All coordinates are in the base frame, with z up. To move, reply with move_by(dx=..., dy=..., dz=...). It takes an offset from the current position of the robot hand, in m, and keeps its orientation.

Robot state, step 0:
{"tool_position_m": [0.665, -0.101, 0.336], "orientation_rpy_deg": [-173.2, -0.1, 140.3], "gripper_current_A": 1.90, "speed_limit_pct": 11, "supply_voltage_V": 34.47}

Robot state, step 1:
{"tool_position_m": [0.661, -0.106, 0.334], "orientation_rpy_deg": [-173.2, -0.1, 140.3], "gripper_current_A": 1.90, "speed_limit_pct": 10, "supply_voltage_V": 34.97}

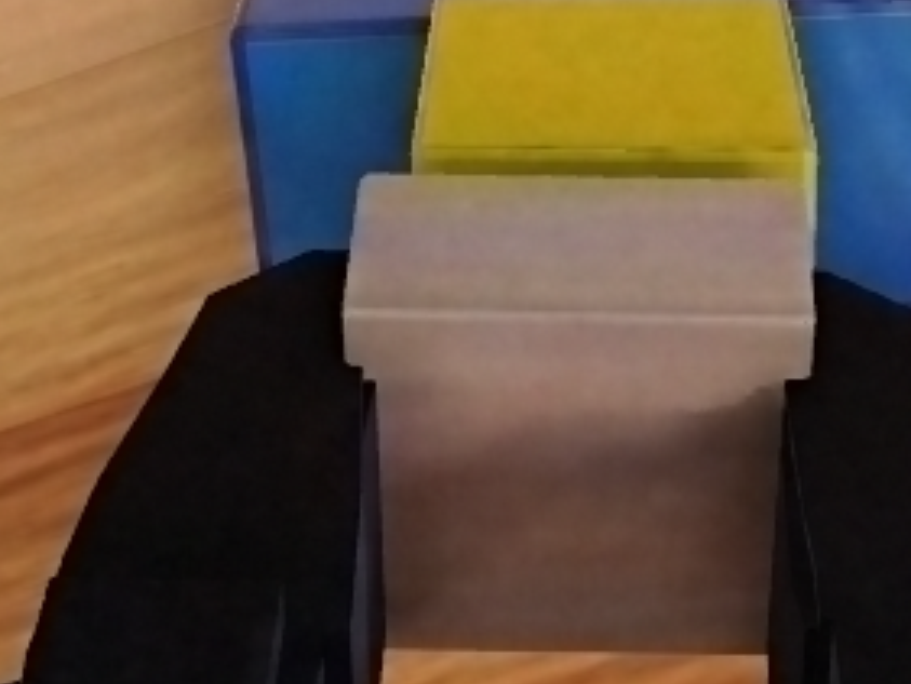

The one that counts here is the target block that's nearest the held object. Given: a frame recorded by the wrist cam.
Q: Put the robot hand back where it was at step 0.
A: move_by(dx=0.004, dy=0.005, dz=0.002)
